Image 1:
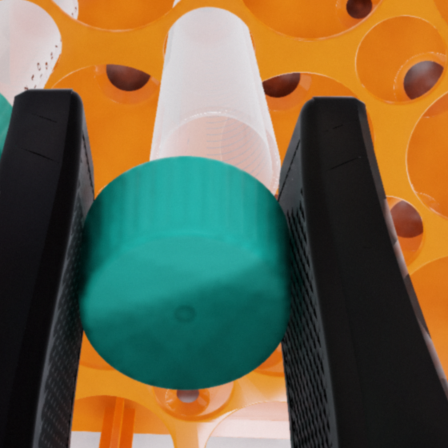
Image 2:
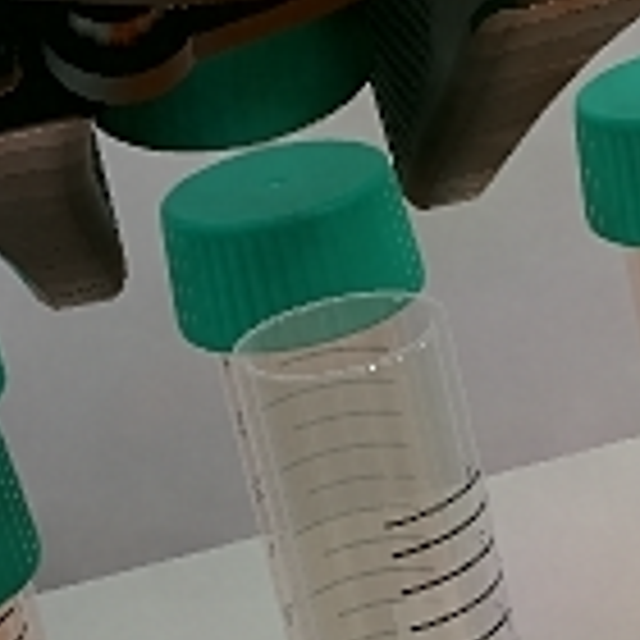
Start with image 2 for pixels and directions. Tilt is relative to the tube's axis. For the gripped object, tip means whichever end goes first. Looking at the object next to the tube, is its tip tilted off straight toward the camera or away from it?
Its tip is tilted off away from the camera.
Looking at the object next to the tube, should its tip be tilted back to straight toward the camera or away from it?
Its tip should be tilted back toward the camera.
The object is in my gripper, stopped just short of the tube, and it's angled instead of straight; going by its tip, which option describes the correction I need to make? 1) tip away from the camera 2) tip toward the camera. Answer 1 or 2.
2
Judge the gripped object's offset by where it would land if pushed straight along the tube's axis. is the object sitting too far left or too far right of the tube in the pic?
too far left
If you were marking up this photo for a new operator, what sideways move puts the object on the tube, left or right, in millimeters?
Right, 3.4 mm
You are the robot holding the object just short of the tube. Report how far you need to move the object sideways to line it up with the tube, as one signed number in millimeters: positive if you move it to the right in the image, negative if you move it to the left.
+3.4 mm
